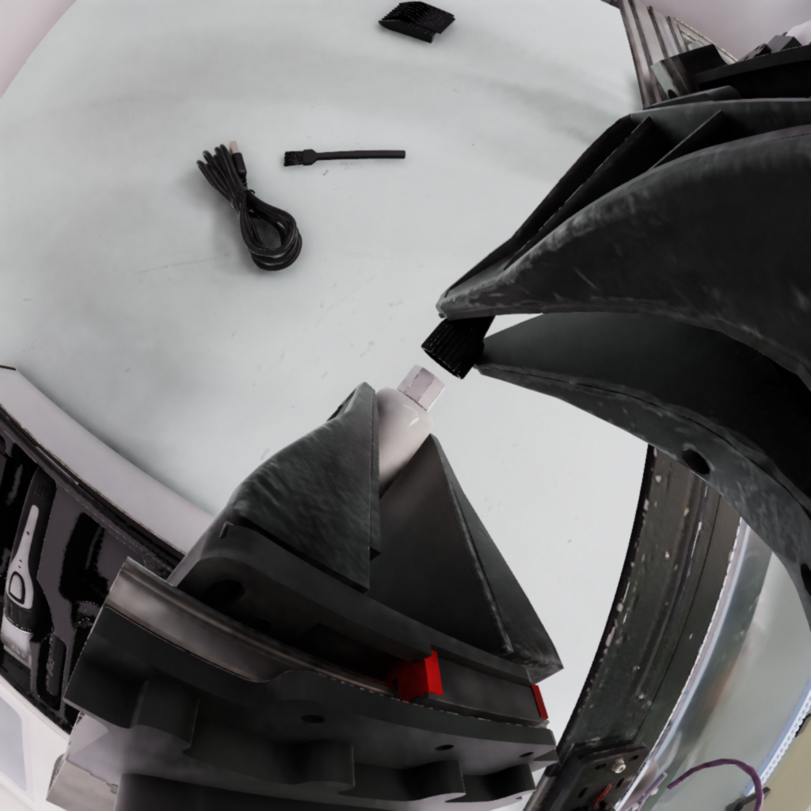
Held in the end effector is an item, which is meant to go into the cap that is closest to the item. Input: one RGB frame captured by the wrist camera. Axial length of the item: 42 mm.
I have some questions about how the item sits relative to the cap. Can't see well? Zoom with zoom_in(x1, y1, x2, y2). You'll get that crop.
zoom_in(340, 330, 480, 470)
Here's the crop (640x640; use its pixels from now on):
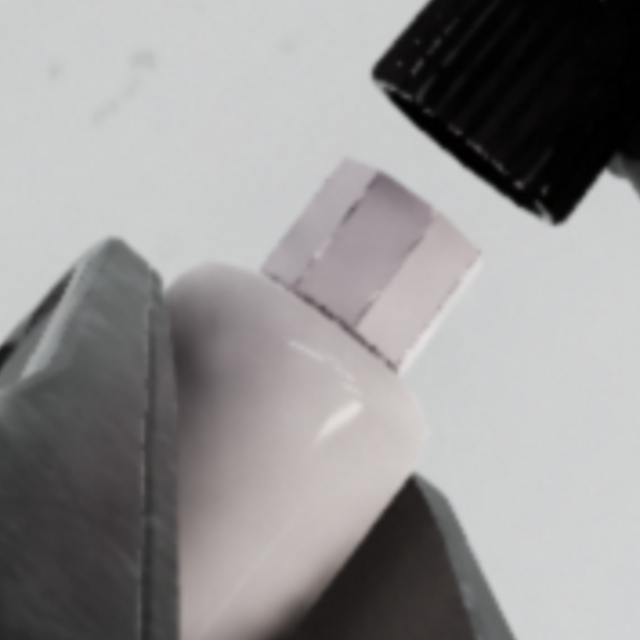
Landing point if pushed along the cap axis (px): [459, 155]
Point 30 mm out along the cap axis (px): [174, 515]
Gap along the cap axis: 4.9 mm

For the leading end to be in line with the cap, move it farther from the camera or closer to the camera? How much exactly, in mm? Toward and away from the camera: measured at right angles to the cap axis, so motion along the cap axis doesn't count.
Can't tell exactly from this view: probably between 12.0 mm closer and 2.0 mm closer. A closer look or another angle would help.
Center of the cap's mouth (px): [463, 152]
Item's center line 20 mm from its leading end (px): [233, 455]

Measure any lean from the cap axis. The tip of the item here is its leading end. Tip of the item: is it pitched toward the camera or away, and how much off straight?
Away, 7°
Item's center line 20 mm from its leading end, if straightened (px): [226, 448]

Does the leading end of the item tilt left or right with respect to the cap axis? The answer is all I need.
Left

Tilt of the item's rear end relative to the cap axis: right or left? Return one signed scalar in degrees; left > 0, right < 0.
-2
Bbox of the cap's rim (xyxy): [383, 86, 544, 217]
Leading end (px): [413, 212]
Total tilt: 7°
